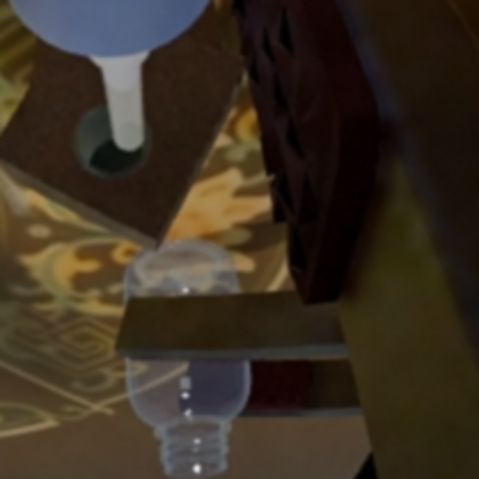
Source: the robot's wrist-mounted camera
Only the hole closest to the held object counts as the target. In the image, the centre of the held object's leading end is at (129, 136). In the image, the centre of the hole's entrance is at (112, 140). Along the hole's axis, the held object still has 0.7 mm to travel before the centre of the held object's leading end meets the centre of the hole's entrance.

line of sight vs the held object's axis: 17 deg
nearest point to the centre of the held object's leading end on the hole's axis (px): (112, 140)
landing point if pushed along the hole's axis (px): (129, 137)
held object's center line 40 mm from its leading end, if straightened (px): (118, 60)

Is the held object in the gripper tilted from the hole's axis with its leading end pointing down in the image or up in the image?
down

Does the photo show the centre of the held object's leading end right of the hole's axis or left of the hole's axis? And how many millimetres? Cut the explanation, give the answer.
right, 2.6 mm

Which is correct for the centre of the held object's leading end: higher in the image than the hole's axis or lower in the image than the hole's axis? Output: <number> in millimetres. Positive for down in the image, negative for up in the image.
-0.6
